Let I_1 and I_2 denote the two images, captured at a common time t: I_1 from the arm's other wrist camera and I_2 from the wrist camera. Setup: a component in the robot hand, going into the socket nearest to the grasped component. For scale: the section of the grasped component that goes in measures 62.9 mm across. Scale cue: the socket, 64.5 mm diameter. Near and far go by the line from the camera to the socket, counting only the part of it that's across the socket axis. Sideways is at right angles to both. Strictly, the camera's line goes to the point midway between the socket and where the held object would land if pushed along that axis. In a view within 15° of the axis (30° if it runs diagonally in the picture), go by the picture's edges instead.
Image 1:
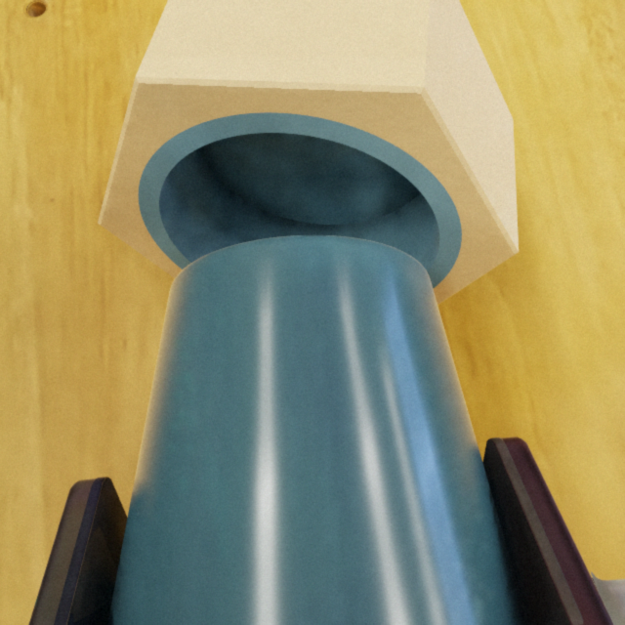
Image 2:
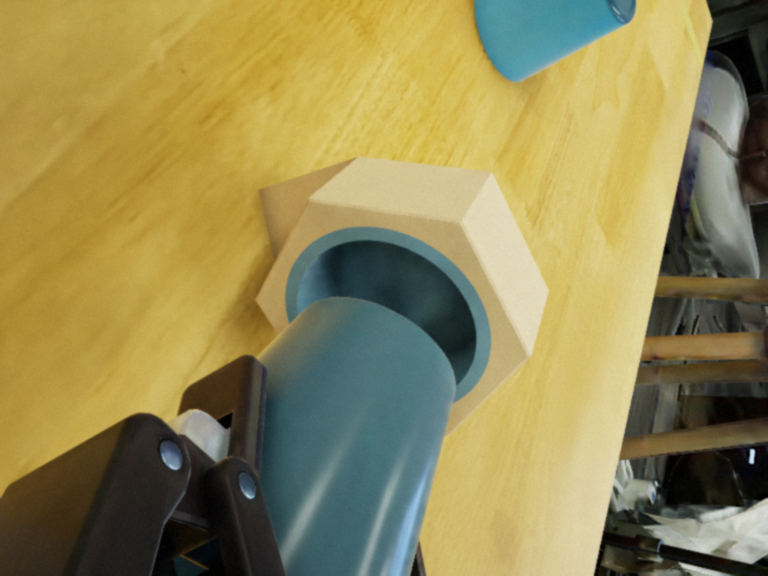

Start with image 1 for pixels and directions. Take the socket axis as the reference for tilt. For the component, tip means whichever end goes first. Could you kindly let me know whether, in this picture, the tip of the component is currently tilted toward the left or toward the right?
The tip is tilted toward the left.

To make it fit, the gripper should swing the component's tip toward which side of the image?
Right

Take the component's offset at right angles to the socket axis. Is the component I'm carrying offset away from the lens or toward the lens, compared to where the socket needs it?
It's offset toward the lens.

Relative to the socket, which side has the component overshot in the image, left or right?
Right

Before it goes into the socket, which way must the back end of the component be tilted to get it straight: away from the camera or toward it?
The back end must be tilted 9° toward the camera.
